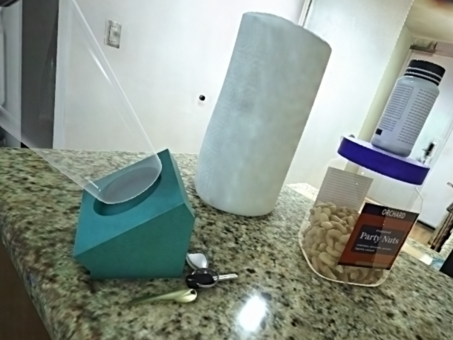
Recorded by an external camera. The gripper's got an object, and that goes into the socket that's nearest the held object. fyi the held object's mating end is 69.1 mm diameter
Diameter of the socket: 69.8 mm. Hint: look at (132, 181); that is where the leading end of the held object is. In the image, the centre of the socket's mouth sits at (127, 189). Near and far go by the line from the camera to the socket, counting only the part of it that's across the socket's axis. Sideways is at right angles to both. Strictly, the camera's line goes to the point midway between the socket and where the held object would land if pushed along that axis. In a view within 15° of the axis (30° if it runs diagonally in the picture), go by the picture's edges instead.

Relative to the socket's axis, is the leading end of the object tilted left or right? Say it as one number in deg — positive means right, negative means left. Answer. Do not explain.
1
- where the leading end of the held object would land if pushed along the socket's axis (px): (133, 183)
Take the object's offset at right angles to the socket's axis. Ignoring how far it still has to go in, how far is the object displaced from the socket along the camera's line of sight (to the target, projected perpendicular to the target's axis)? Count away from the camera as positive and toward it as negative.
+4.1 mm
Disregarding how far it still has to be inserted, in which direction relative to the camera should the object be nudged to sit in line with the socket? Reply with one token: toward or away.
toward
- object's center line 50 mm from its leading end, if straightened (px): (99, 140)
